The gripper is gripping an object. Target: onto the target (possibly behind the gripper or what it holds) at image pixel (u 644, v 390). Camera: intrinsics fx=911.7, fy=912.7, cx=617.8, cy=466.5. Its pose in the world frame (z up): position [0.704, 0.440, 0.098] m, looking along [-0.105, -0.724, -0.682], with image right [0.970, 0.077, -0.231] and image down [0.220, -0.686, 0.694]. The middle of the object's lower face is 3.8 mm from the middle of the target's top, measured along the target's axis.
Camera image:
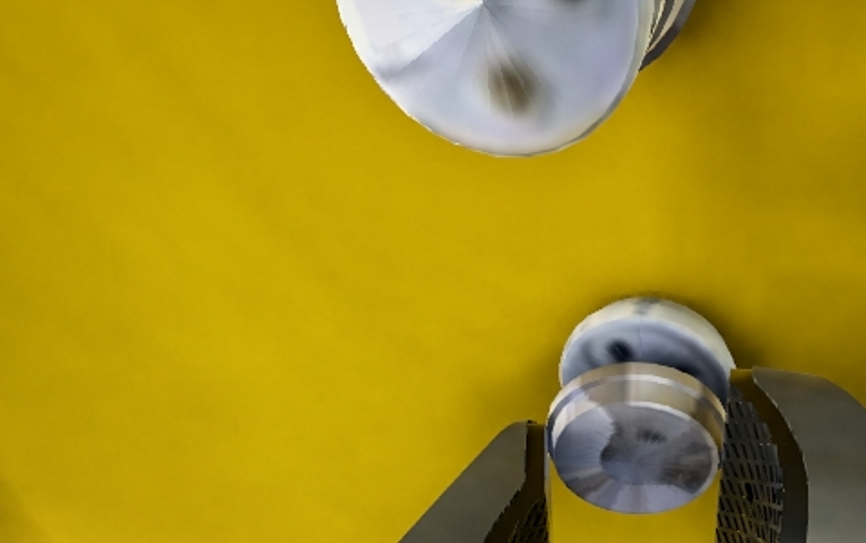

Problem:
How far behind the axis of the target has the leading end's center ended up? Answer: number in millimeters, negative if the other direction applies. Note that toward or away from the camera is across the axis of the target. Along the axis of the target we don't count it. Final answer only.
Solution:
3.9

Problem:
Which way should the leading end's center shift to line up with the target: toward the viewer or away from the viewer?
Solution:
Toward

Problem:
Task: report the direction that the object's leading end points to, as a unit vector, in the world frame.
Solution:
[-0.18, 0.02, -0.98]

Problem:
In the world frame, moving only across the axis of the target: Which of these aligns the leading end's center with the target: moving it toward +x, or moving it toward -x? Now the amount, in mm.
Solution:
0.1 mm -x

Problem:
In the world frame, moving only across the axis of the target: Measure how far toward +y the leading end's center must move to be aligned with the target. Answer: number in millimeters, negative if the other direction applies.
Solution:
3.9

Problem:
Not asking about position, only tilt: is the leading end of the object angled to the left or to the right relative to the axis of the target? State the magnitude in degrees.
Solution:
10.5 deg left

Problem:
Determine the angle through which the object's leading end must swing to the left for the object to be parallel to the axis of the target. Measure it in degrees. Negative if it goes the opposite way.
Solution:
-10.5

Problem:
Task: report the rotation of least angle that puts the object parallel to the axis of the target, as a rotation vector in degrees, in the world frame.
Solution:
[-1, -10, 0]

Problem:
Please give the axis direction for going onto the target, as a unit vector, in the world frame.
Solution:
[0.00, 0.00, -1.00]
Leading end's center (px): (637, 428)
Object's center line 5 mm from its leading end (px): (636, 453)
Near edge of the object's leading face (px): (659, 361)
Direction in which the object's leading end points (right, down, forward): [0.05, -0.74, 0.68]
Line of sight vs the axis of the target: 42.0 deg
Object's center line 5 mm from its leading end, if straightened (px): (629, 452)
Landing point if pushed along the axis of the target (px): (643, 410)
